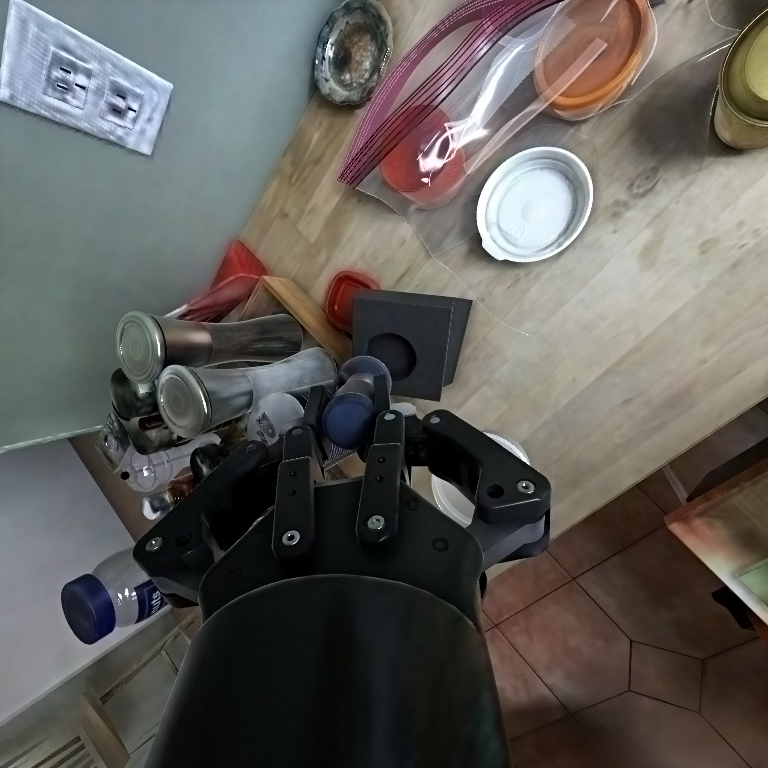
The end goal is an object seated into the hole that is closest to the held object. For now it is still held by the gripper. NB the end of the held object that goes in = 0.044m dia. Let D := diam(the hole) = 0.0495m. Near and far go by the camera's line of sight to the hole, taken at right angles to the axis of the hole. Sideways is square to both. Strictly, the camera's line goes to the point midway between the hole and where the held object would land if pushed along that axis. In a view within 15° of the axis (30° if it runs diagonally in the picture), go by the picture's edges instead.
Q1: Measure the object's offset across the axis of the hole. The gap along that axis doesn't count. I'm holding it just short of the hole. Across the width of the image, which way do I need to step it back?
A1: To the right.
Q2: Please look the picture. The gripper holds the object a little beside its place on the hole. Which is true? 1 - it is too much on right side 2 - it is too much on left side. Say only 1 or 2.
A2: 2
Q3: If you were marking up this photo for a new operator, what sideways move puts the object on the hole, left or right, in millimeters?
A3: Right, 10.8 mm
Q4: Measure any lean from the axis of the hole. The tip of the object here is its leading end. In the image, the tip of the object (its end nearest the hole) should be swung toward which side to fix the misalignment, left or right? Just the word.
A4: right
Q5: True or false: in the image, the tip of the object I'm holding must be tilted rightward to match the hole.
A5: True
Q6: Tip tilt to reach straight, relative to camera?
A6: 26° toward the camera.
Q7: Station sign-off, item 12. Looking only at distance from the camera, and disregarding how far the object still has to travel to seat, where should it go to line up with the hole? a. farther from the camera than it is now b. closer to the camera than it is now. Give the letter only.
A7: b
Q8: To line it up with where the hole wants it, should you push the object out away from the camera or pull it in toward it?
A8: Pull in
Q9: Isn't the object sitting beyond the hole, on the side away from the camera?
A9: Yes
